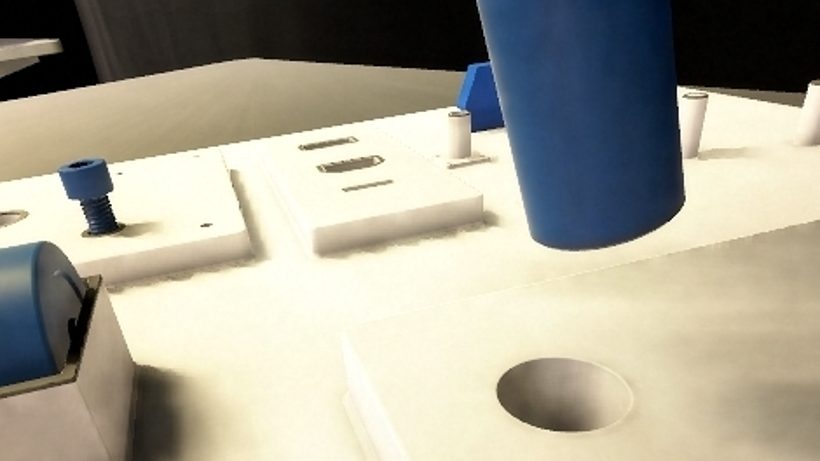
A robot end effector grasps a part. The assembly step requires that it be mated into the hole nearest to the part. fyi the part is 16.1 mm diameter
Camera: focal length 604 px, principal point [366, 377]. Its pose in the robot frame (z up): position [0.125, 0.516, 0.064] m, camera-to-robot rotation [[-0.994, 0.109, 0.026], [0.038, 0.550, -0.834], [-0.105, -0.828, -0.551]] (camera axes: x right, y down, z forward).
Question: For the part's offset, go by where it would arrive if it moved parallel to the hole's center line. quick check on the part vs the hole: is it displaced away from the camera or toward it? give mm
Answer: away from the camera, 1.2 mm

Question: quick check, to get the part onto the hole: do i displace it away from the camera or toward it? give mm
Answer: toward the camera, 1.2 mm

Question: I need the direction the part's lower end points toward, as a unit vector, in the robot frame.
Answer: [-0.25, 0.01, -0.97]

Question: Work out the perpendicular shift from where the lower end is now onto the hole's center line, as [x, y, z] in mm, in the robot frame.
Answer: [3.0, 0.1, 0.0]

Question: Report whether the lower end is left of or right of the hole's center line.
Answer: right

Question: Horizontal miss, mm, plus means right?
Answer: 2.7 mm

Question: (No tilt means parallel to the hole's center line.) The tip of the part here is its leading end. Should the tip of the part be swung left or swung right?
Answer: It should be swung left.

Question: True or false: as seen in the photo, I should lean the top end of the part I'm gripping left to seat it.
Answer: False

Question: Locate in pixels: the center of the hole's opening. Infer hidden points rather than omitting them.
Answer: [562, 390]

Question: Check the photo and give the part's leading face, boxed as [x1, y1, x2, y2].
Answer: [530, 184, 685, 253]

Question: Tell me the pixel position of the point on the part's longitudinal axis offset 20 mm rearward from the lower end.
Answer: [573, 21]

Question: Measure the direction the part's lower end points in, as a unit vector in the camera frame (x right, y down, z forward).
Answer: [0.35, 0.78, 0.52]

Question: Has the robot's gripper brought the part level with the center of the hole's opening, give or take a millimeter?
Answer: no

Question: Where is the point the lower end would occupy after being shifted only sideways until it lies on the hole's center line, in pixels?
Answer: [577, 220]

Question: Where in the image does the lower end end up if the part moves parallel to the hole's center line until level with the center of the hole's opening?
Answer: [584, 388]

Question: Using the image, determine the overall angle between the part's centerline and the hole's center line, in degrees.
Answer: 14.2 degrees

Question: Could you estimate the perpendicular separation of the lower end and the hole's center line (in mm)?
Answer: 3.0 mm
